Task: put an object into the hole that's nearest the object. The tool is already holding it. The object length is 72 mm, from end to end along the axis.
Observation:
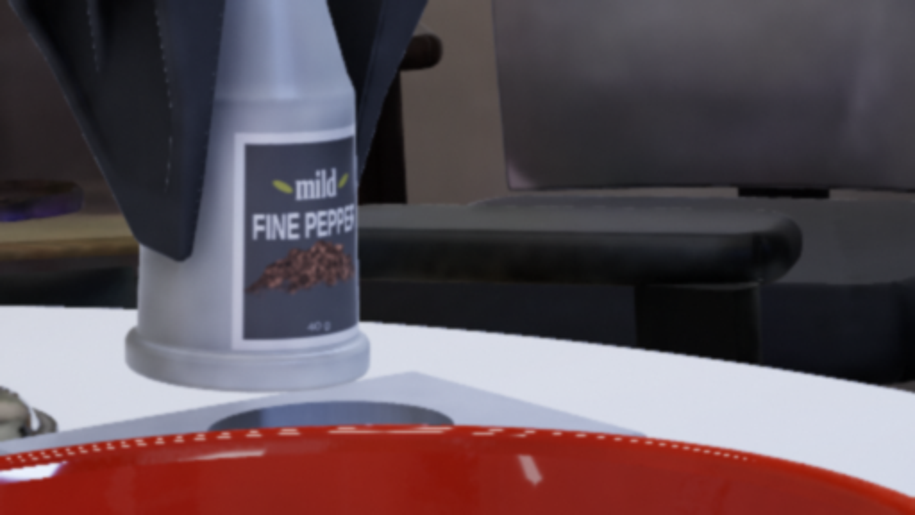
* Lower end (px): x=247, y=367
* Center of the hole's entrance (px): x=330, y=428
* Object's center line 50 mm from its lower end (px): x=253, y=100
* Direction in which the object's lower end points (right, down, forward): [-0.03, 0.99, 0.17]
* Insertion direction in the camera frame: [0.03, 0.99, 0.17]
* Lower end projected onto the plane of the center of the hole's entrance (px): x=250, y=444
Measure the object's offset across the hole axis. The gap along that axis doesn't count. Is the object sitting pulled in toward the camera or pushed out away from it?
Pulled in toward the camera, 11 mm.
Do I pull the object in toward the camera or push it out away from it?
Push it out away from the camera, 11 mm.
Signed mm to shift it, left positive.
-15 mm
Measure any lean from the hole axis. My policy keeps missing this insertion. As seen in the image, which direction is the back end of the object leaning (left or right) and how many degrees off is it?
Right, 3.8 degrees
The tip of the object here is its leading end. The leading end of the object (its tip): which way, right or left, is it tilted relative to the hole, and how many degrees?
Left, 3.8°
